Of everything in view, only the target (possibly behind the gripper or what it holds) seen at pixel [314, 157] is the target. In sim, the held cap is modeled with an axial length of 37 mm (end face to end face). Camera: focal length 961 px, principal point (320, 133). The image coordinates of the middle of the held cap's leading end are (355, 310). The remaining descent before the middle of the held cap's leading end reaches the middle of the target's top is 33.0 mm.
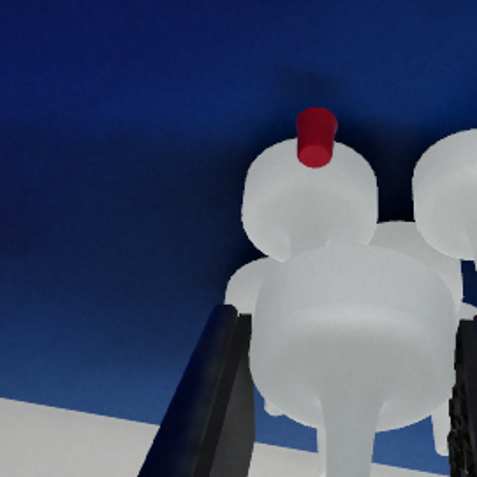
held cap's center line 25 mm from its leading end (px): (349, 444)
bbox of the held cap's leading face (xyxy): [256, 243, 455, 370]
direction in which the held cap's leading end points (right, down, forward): [0.06, -0.65, 0.76]
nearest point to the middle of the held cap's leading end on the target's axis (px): (306, 292)
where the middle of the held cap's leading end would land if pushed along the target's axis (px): (357, 174)
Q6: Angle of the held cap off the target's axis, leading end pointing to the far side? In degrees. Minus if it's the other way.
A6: 0
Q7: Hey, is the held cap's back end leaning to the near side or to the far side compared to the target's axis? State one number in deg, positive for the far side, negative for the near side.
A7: 0
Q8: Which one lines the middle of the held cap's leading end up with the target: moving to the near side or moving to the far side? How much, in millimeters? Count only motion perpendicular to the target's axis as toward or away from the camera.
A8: near side, 4.1 mm
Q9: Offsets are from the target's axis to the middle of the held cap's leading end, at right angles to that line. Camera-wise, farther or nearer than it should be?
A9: Farther
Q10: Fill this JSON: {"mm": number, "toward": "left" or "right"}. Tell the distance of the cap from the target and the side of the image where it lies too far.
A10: {"mm": 8.3, "toward": "right"}
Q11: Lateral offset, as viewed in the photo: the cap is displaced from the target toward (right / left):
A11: Right
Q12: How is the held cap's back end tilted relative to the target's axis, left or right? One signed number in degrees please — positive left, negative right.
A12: +1
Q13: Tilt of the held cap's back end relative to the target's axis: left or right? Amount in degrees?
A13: left, 1°
